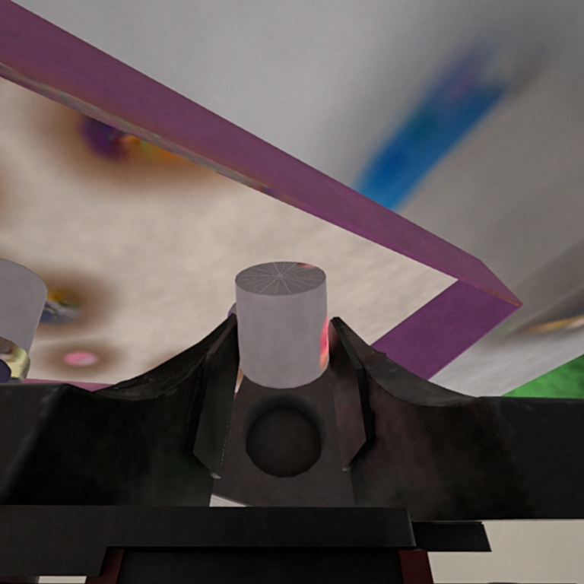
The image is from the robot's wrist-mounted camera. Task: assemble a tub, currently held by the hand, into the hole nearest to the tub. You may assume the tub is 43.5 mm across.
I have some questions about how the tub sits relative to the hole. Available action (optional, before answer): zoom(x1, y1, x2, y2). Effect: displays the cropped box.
zoom(90, 224, 450, 584)
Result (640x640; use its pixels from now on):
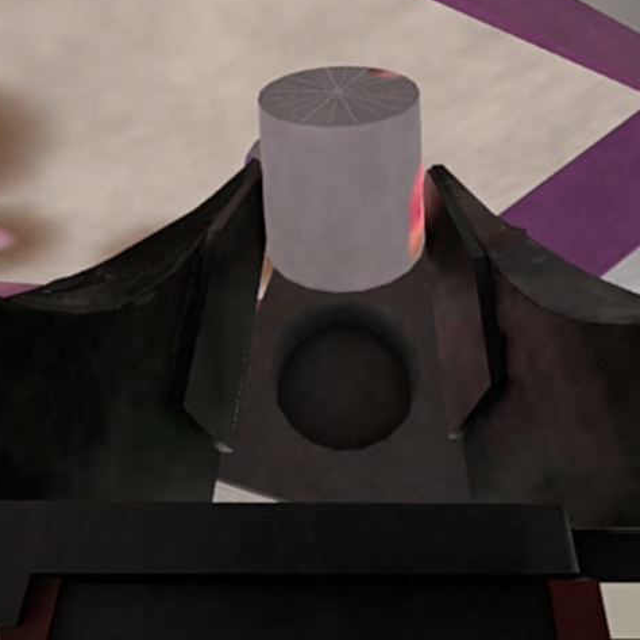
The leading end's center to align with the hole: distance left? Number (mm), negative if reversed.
-2.7
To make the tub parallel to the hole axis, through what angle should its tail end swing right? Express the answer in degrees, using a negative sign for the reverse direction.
5
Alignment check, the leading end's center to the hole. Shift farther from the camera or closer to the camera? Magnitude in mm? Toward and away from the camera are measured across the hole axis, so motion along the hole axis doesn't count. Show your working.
Leading end at (345, 237), hole at (346, 365)
Gap along the axis ≈ 54.2 mm
Pushed straight in, it lands at (341, 318)
Its miss has a component of 46.6 px farther from the camera
Scale that way ≈ 2.94 px/mm
Offset = 46.6 / 2.94 = 15.9 mm
Final answer: 15.9 mm closer
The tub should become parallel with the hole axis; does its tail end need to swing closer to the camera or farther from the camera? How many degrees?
23 degrees closer
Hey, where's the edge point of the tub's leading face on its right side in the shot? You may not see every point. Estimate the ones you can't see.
(424, 237)
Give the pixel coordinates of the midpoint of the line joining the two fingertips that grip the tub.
(345, 159)
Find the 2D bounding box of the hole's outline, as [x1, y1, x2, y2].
[271, 294, 420, 450]
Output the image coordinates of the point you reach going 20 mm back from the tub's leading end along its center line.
(342, 175)
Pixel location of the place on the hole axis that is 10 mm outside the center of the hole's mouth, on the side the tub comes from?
(347, 354)
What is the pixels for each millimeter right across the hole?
3.0
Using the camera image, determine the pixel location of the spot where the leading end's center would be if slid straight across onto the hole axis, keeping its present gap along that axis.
(352, 291)
